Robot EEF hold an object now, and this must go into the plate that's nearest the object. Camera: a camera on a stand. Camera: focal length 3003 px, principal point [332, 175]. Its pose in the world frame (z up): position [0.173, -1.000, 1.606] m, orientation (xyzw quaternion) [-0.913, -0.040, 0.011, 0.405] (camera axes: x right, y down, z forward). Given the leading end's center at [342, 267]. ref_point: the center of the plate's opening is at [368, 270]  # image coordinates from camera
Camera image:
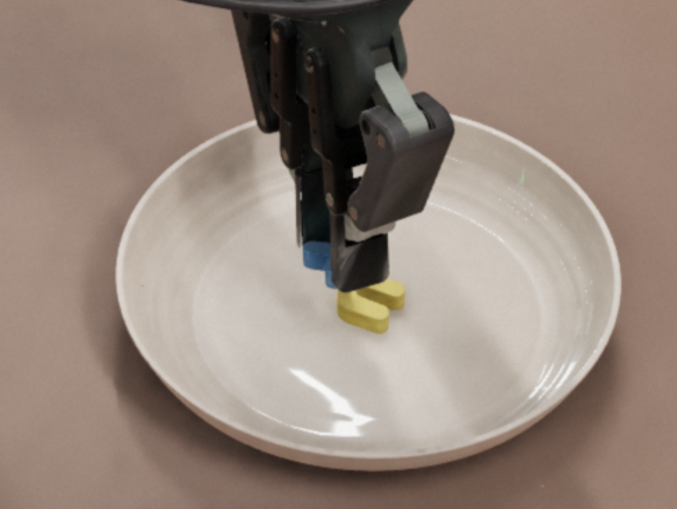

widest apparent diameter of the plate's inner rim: 489 px
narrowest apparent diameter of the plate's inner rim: 340 px
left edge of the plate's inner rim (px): [123, 264]
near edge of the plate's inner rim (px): [365, 451]
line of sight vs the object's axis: 56°
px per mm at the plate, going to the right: 2.5
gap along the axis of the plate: 7.5 mm
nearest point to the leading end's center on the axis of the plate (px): [368, 256]
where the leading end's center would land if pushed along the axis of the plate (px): [341, 281]

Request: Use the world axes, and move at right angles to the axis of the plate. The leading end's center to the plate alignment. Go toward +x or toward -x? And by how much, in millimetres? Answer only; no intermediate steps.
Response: +x, 10.0 mm

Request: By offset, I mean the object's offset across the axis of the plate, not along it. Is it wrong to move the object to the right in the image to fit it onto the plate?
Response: No

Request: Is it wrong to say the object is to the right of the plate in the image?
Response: Yes

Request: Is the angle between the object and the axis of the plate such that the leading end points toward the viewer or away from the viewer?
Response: toward

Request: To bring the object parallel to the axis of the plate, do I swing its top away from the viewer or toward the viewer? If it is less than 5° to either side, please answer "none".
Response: toward

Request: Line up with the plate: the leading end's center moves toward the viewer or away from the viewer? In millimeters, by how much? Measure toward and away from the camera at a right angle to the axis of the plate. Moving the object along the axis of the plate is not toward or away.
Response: away, 6.6 mm

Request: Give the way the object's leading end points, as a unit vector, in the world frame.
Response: [0.07, -0.16, -0.98]

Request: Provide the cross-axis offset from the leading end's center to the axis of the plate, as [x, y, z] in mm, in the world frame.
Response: [10.0, 7.2, 0.0]

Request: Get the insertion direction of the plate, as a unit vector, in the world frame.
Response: [0.00, 0.00, -1.00]

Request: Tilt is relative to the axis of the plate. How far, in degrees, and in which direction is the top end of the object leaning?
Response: 4° to the left
